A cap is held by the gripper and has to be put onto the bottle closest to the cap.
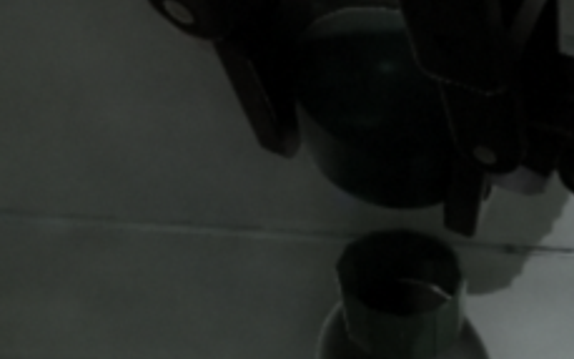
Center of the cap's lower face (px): [391, 145]
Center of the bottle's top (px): [403, 271]
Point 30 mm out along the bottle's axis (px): [396, 182]

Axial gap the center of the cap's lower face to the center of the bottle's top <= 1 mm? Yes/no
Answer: No
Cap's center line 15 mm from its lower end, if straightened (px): [387, 87]
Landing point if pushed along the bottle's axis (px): [398, 242]
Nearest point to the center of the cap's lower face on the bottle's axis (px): [396, 176]

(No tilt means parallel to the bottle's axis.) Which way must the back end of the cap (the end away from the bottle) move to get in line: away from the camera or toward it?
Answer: Away from the camera

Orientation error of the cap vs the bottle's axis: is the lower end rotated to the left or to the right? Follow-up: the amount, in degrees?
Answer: 2° left

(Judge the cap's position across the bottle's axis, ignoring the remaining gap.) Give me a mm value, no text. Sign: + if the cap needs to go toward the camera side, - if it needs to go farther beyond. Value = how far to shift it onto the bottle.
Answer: 10.9

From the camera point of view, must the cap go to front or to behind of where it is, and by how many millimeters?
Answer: To front, 10.9 mm
